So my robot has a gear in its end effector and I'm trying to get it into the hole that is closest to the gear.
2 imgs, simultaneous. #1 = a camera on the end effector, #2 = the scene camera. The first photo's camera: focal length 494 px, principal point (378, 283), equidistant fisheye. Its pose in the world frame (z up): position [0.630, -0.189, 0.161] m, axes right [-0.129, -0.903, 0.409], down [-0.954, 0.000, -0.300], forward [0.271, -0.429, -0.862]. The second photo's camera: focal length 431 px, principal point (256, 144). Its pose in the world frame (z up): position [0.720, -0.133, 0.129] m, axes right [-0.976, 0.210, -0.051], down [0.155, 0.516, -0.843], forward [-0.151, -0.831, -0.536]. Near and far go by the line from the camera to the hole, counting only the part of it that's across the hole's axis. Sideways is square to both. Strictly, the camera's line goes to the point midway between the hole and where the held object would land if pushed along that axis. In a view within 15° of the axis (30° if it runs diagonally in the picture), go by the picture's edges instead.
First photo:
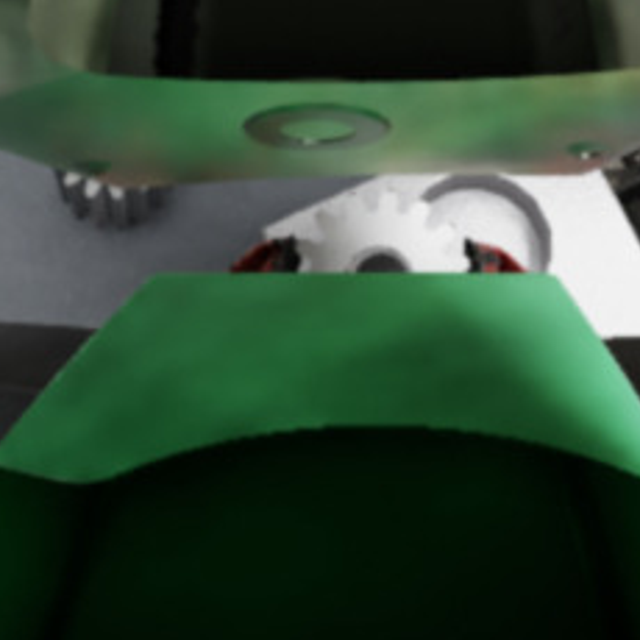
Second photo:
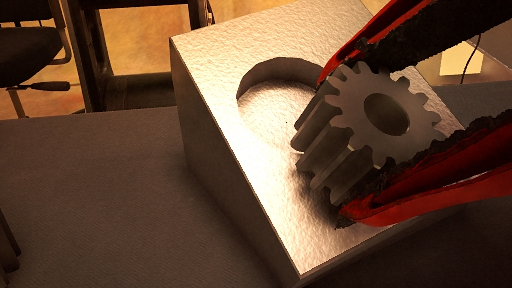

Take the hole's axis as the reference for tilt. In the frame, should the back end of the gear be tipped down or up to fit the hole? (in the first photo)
up
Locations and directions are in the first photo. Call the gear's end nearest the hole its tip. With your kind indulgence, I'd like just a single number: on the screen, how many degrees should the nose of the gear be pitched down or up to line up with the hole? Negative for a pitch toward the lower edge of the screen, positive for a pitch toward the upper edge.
-11°
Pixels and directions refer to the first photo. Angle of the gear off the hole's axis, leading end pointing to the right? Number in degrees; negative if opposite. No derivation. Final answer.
-3
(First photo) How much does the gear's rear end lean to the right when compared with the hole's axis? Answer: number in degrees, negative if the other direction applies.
3
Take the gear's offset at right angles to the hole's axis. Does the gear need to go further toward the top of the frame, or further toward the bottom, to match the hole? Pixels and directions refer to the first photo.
Further toward the top
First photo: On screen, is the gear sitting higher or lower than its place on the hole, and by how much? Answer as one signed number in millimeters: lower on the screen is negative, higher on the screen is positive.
-13.2 mm
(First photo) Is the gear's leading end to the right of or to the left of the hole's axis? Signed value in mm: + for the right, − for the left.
-28.5
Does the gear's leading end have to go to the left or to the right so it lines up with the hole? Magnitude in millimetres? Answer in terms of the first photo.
right, 28.5 mm
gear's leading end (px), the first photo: (381, 280)
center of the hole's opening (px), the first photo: (479, 241)
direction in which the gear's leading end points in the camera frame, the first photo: [0.02, -0.01, 1.00]
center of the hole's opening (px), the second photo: (294, 101)
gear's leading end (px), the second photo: (346, 156)
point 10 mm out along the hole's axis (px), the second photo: (299, 86)
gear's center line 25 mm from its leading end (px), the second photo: (386, 114)
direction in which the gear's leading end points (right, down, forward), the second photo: [-0.32, 0.53, 0.79]
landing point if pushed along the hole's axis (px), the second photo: (338, 167)
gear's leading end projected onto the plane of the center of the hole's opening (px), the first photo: (383, 286)
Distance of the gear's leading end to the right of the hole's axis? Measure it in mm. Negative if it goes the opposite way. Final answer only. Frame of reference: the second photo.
25.8
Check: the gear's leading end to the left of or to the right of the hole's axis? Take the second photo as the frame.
right
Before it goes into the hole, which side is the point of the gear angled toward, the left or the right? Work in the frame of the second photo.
It's angled toward the left.
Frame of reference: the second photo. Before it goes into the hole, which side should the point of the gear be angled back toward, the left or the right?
It should be angled back toward the right.
